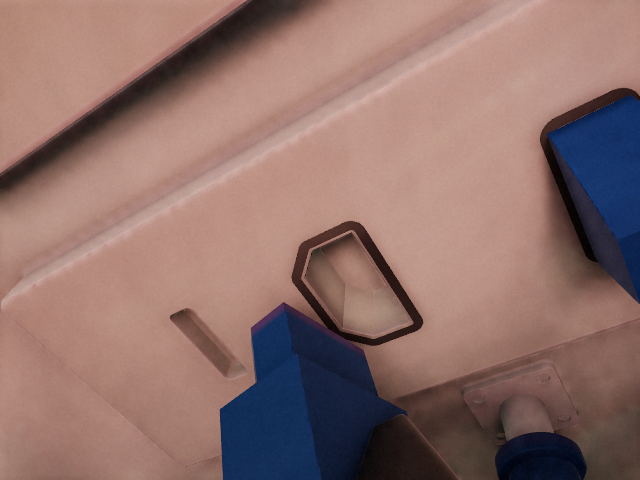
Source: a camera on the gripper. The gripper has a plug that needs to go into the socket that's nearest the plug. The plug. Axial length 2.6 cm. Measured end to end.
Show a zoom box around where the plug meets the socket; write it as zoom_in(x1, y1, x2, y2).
zoom_in(160, 120, 520, 480)
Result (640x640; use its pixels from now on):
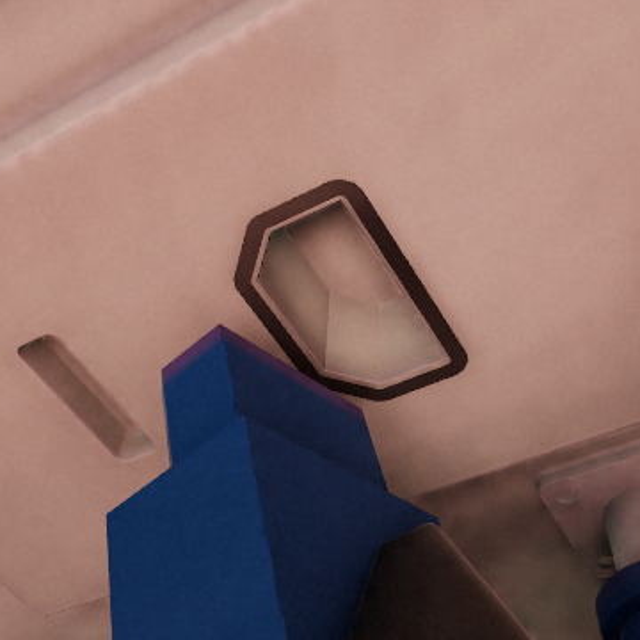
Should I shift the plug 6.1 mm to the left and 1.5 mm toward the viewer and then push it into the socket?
Not yet. That move goes the wrong way. Tilt the plug's rear end 16° to the left and 7° toward the viewer, pivoting on its leading end. Shift the plug 6.1 mm to the right and 1.5 mm toward the viewer. Then guide it straight in.
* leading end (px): (257, 397)
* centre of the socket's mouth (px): (342, 307)
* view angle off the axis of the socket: 38°
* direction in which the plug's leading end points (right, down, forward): [-0.19, -0.63, 0.75]
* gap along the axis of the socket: 10.2 mm
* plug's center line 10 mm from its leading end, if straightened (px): (241, 503)
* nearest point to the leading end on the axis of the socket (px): (338, 391)
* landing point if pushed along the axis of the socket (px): (270, 313)
